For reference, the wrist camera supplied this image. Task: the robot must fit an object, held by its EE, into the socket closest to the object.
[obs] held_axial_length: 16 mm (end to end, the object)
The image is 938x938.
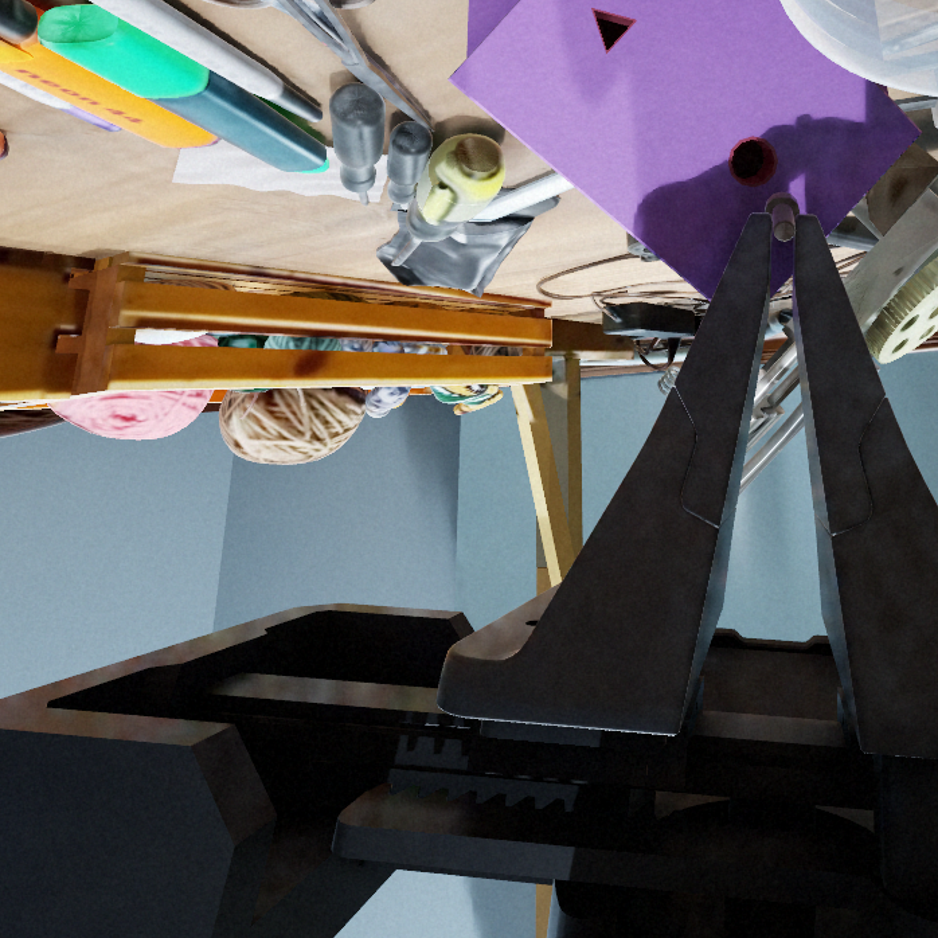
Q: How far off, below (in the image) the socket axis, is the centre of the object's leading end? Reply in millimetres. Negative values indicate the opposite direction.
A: 8.2
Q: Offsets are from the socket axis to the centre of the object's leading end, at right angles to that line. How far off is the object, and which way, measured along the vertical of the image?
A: 8.2 mm toward the bottom
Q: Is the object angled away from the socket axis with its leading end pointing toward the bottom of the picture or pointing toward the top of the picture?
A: up
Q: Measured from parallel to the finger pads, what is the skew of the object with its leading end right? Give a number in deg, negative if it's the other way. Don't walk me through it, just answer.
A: -2
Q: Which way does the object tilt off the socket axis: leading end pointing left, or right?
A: right
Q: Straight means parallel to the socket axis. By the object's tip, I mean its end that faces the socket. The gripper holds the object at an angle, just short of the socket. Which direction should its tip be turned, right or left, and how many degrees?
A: Left, 13 degrees
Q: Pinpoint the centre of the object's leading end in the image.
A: [781, 207]
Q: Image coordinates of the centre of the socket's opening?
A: [753, 161]
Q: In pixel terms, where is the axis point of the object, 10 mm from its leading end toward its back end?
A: [783, 221]
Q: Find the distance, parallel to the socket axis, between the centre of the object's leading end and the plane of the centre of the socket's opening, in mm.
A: Can't tell exactly from nearly end-on: probably 0 to 14 mm. A look from the side would settle it.
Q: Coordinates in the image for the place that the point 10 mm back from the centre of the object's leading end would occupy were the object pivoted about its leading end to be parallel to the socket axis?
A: [795, 215]
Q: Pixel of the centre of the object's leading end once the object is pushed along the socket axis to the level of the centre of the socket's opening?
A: [769, 199]
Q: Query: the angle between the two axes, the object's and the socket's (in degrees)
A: 14
